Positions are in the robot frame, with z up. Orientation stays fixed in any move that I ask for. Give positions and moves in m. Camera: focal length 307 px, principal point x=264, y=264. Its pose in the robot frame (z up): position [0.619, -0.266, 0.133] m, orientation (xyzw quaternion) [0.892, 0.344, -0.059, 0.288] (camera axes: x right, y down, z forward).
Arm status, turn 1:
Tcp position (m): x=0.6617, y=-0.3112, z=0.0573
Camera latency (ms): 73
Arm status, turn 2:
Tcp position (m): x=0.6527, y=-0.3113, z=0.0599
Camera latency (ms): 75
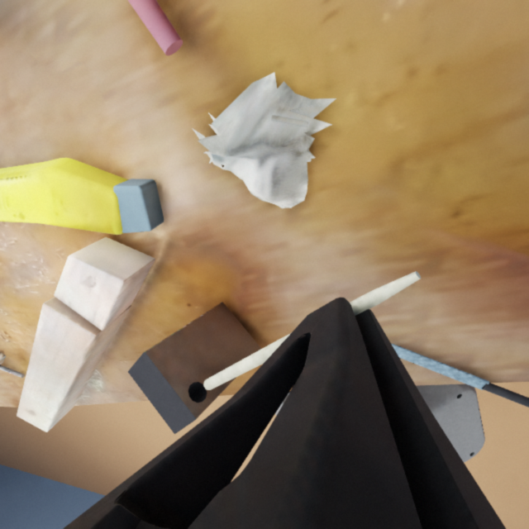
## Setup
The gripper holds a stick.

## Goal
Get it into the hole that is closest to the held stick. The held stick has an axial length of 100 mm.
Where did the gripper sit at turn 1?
x=0.6617, y=-0.3112, z=0.0573
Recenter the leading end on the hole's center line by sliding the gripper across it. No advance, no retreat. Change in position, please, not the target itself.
x=-0.0004, y=0.0000, z=0.0001
